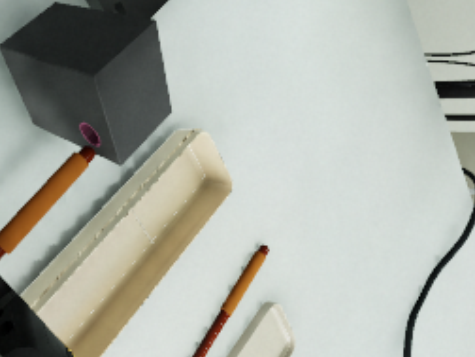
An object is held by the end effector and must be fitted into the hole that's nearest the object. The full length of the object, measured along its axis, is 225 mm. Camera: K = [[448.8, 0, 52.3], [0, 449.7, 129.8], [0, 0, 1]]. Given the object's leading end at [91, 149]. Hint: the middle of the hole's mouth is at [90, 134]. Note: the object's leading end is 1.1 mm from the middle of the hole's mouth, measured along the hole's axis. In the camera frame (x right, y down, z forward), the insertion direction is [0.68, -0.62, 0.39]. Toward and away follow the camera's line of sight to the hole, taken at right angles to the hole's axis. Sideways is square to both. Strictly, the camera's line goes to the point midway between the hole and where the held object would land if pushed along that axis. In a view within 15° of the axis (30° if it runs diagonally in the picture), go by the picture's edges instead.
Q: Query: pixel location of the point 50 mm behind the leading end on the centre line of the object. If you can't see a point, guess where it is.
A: [16, 229]
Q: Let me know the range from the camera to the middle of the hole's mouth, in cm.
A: 20.1 cm
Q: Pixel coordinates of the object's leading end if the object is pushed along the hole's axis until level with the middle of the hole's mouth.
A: [93, 147]
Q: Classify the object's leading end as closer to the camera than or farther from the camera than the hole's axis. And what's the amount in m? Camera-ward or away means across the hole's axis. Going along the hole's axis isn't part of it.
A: Farther, 0.0074 m
